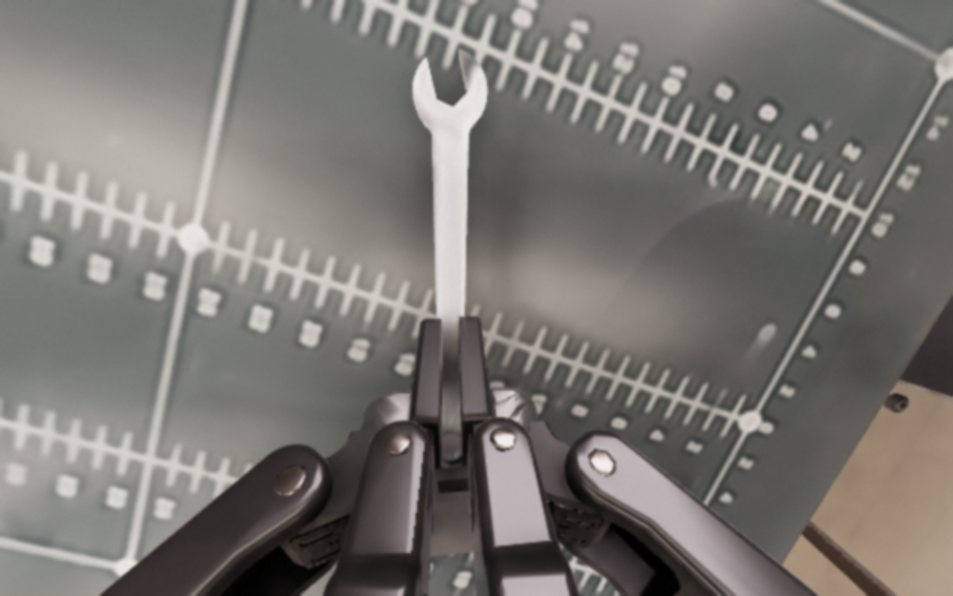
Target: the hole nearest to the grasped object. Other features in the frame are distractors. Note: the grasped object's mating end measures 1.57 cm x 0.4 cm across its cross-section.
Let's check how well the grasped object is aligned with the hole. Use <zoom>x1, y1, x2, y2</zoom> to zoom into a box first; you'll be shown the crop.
<zoom>340, 300, 560, 520</zoom>
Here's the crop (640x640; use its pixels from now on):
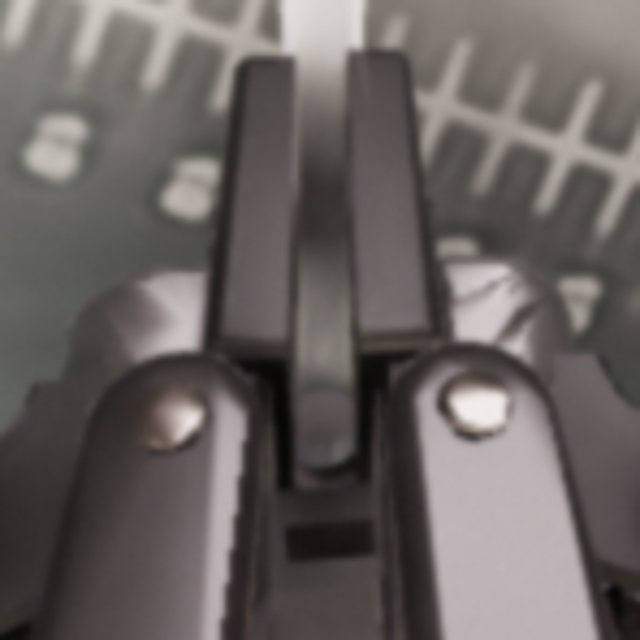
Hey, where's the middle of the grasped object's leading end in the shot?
(321,478)
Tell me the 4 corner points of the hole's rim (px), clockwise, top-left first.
(283,526), (430,514), (434,550), (280,563)
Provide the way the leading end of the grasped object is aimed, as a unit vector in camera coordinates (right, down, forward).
[-0.02, 0.98, 0.20]
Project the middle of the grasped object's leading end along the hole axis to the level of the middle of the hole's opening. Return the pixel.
(322,490)
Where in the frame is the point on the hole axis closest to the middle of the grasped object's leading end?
(356,524)
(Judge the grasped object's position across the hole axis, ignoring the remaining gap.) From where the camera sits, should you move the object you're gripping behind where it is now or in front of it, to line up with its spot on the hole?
In front
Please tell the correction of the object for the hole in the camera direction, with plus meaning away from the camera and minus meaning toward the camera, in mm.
-8.5 mm
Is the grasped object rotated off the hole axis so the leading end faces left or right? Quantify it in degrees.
left, 4 degrees
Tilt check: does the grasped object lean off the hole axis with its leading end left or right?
left
